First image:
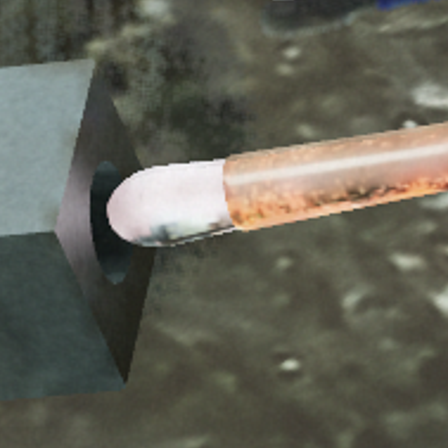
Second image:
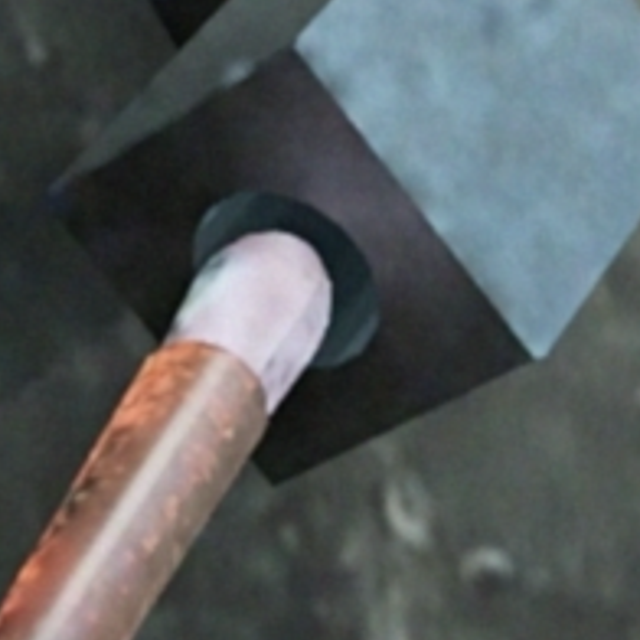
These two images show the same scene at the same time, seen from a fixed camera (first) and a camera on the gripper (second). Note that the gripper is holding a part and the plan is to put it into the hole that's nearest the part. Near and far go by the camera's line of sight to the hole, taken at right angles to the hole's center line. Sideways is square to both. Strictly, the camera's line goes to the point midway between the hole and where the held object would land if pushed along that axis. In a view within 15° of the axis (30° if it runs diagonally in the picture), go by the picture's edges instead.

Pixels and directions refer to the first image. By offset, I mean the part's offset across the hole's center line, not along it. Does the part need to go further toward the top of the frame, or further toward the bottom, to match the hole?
Further toward the bottom
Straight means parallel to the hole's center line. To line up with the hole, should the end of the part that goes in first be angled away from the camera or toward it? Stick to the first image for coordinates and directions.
away
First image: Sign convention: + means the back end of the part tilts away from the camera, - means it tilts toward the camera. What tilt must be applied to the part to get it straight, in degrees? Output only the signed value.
-4
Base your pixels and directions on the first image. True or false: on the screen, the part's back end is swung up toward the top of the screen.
True
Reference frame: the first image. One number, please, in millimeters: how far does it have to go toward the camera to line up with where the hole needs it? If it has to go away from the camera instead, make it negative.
-3 mm
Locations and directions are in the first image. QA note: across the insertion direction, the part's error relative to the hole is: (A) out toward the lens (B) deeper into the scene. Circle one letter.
A
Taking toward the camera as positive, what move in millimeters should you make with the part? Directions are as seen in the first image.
-3 mm
